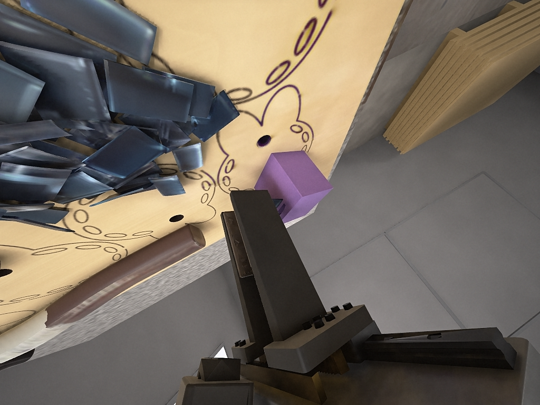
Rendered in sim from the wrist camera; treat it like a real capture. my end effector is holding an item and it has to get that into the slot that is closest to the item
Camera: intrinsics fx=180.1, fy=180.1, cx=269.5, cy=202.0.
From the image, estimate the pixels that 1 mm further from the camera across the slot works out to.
0.8
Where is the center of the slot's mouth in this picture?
(280, 211)
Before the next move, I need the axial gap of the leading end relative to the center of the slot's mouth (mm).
1.2 mm
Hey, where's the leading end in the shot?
(278, 205)
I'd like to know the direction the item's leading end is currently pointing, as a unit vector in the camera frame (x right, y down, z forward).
[0.87, 0.00, 0.49]
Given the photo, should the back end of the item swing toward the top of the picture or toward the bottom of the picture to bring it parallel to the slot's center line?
down
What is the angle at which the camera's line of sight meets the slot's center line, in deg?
53°
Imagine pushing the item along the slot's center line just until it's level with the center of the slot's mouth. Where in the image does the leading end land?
(279, 204)
